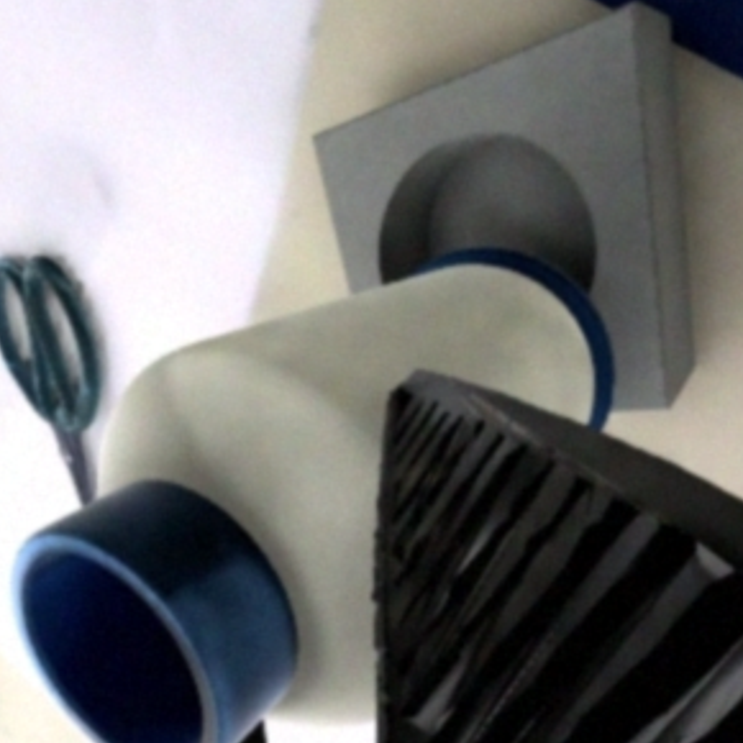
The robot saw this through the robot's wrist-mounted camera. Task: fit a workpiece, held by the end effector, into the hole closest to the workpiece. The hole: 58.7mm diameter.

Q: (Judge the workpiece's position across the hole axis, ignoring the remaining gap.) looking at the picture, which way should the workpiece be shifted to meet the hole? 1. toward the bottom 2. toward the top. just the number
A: 2
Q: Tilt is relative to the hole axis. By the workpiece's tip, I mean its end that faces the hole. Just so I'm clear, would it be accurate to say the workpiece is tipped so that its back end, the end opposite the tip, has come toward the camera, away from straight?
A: Yes
